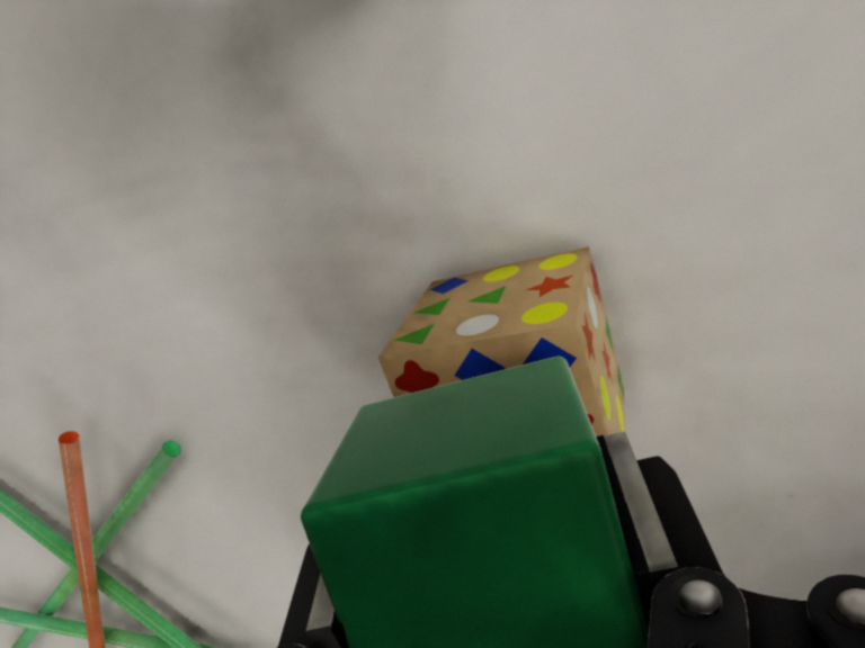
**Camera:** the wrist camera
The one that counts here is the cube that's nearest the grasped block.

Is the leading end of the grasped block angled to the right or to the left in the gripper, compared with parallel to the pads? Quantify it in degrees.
0 degrees

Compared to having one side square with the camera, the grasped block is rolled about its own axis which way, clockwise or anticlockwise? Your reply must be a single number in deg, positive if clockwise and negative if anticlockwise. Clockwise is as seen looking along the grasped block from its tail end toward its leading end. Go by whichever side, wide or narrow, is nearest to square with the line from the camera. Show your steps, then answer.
Across its leading end, its midline runs from [389, 497] to [590, 451]
Square to the camera, that would run from [384, 470] to [592, 479]
So it's rolled about 17° anticlockwise
Answer: -17

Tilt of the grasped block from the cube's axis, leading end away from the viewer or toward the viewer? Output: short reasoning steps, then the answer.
Leading end at [487, 474]
30 mm back along its center line: [485, 546]
If it were straight, that would be at [458, 571]
The difference has a component of 27.7 px toward the viewer
At about 3.6 px/mm, that's 27.7 / 3.6 = 7.7 mm
Its tail end leans asin(7.7 / 30) = 15° that way, so its leading end points away from the viewer
Answer: away

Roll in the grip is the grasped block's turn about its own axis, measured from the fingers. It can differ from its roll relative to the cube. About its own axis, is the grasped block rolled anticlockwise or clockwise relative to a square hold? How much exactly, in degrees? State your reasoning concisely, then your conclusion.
Across its leading end, its midline runs from [389, 497] to [590, 451]
Square in the fingers, that would run from [388, 496] to [590, 452]
So it's rolled about 0°
Answer: 0 degrees

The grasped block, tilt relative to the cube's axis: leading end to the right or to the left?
left

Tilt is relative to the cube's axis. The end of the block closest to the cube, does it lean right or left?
It leans left.

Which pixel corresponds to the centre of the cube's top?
[500, 429]

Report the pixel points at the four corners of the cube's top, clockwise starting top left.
[375, 358], [578, 321], [626, 500], [438, 515]

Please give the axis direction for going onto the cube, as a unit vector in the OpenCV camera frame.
[0.26, -0.44, 0.86]

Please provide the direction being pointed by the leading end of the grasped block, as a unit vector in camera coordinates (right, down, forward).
[0.09, -0.23, 0.97]

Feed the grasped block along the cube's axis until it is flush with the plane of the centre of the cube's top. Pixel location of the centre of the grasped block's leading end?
[500, 429]
